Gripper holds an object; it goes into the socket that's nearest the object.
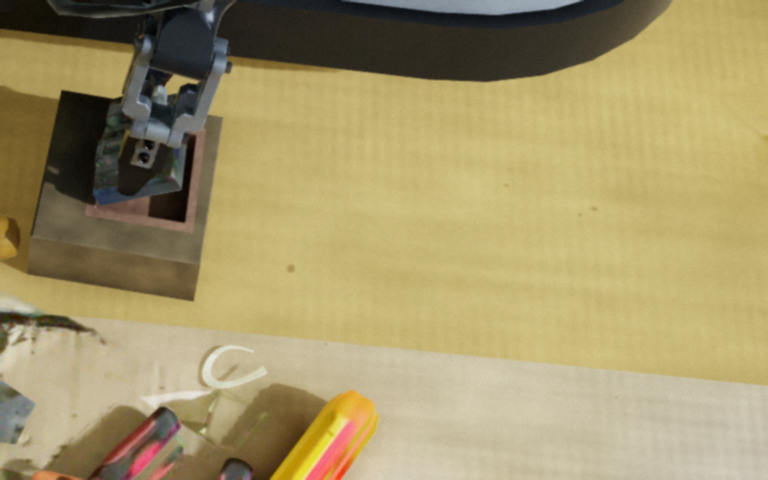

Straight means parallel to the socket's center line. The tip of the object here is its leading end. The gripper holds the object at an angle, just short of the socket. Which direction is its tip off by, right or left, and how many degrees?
Right, 31 degrees
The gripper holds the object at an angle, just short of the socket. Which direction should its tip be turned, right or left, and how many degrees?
Left, 31 degrees
